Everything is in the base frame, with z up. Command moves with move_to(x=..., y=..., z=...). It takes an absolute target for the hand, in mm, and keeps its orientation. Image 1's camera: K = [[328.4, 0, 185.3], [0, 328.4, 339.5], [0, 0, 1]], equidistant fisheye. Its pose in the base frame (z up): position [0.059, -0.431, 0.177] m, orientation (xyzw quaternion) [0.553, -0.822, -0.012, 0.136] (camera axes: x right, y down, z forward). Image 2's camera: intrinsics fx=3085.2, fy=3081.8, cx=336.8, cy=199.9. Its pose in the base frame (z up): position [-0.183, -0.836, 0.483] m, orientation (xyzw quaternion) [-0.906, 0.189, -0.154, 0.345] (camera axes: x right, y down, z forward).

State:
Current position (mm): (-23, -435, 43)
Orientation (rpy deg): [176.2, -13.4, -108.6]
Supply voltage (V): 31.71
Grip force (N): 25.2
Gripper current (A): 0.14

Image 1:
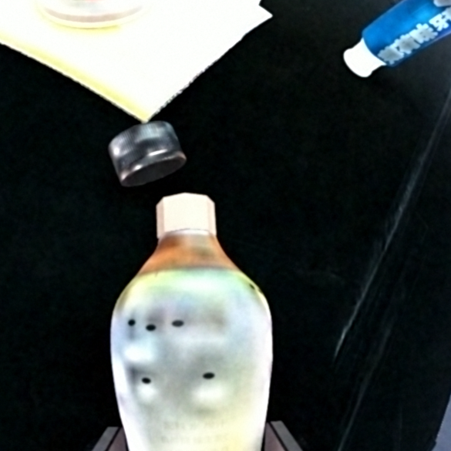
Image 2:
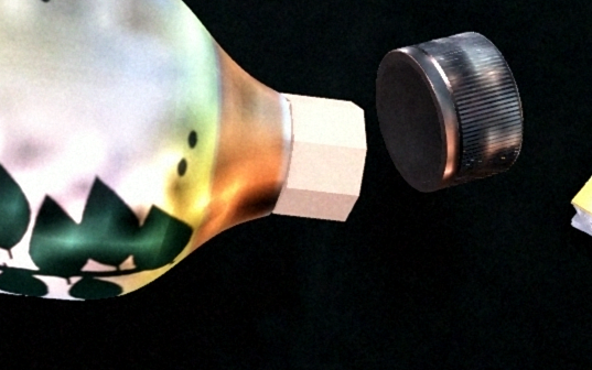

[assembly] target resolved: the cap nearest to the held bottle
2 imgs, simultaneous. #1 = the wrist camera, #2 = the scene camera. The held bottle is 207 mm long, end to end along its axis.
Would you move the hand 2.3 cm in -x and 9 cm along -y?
move_to(x=-46, y=-525, z=43)
